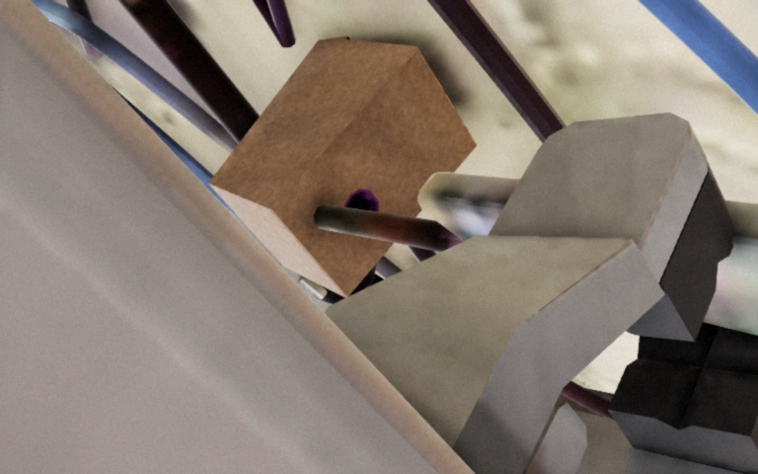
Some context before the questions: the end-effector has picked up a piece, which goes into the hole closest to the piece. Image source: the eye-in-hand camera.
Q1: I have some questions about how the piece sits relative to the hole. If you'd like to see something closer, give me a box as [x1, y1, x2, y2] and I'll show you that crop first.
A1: [240, 110, 420, 290]
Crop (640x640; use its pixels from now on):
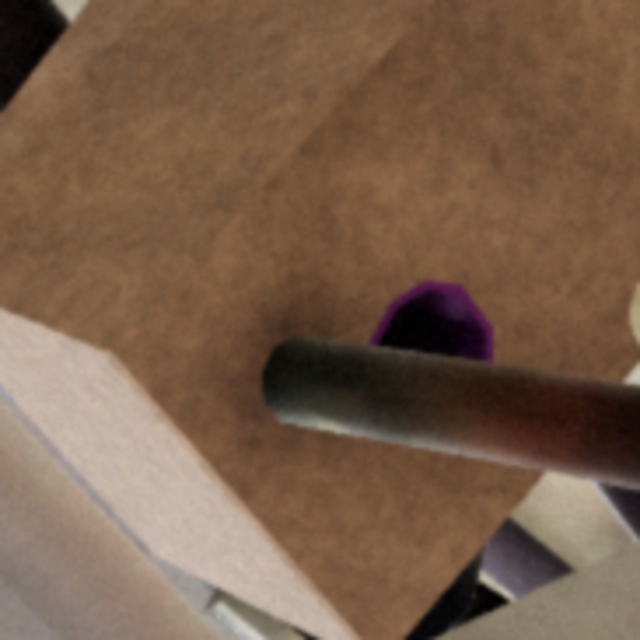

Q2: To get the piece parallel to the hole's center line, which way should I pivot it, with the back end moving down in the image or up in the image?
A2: down

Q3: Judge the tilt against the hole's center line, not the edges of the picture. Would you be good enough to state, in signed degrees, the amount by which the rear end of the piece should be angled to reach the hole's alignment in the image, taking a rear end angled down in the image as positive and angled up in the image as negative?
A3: +6°

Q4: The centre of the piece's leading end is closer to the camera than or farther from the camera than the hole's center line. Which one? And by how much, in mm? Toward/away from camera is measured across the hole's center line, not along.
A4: 9.3 mm closer

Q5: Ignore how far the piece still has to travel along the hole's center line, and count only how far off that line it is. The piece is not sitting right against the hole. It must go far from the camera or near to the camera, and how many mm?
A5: Far from the camera, by 9.3 mm.

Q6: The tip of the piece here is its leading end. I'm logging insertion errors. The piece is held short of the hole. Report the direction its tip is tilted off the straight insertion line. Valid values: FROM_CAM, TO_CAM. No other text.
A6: FROM_CAM

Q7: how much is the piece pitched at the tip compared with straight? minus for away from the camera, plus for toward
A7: -2°

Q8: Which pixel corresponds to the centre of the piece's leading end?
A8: x=296, y=378

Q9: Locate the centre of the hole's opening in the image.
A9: x=432, y=356

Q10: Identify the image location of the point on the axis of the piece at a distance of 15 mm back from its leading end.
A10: x=453, y=410

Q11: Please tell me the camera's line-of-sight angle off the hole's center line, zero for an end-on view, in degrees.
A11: 38

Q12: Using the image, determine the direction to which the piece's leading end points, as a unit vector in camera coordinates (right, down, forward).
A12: [-0.60, -0.13, 0.79]

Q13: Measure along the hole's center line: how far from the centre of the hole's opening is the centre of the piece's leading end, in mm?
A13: 1.0 mm

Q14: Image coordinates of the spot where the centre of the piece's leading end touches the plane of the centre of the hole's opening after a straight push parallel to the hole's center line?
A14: x=287, y=375
